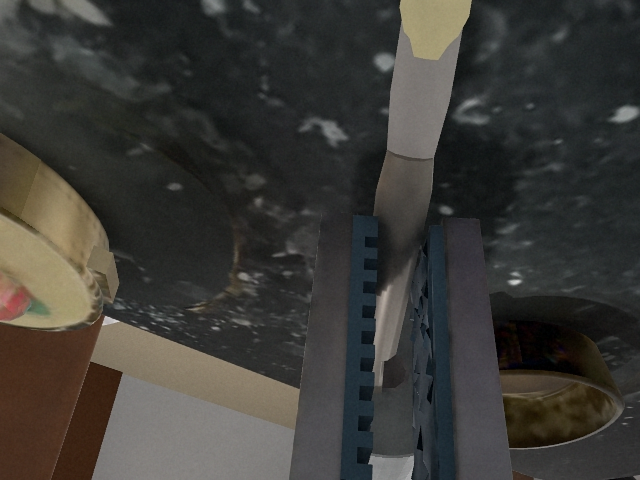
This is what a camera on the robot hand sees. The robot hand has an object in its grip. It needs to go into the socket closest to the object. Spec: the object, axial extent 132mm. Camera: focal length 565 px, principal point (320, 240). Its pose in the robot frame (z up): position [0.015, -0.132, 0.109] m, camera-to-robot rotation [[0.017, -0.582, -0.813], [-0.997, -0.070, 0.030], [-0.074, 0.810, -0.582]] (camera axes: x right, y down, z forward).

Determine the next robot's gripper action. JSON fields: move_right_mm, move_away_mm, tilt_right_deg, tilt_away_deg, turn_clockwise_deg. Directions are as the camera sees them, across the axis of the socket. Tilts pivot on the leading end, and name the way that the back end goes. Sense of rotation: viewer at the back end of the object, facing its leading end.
{"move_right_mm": 2.6, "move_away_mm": 7.8, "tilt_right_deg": 2, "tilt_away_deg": -4, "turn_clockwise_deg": 0}
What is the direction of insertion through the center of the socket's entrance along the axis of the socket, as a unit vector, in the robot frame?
[-1.00, 0.00, 0.00]
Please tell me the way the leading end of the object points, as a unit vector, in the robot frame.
[-1.00, -0.02, 0.08]
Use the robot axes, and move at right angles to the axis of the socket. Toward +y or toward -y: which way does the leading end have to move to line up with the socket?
-y
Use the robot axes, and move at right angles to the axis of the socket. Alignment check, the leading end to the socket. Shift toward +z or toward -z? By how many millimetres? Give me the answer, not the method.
-z, 7.0 mm
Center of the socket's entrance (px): (386, 371)
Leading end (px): (370, 390)
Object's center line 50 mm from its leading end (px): (390, 273)
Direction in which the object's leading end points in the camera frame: [-0.01, 0.64, 0.76]
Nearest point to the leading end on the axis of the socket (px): (387, 365)
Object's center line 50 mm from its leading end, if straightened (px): (394, 290)
